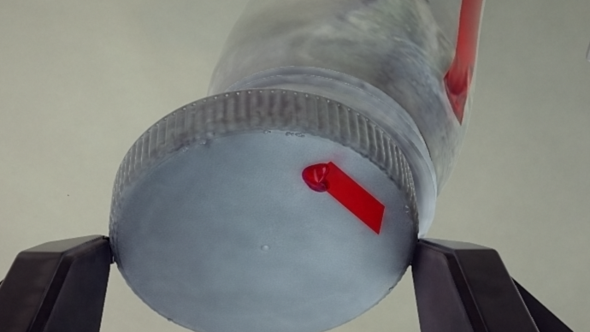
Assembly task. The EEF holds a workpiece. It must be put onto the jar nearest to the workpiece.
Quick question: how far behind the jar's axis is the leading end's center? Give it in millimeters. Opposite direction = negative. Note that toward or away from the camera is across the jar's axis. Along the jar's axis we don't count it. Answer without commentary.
-3.8
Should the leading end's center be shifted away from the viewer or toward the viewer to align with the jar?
away
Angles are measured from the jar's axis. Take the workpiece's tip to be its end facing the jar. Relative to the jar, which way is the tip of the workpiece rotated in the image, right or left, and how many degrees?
Left, 16 degrees
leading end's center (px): (263, 207)
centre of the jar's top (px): (307, 192)
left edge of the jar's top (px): (192, 149)
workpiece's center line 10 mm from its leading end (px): (265, 250)
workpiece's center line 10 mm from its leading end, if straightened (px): (247, 248)
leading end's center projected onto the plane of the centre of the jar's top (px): (280, 166)
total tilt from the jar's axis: 16°
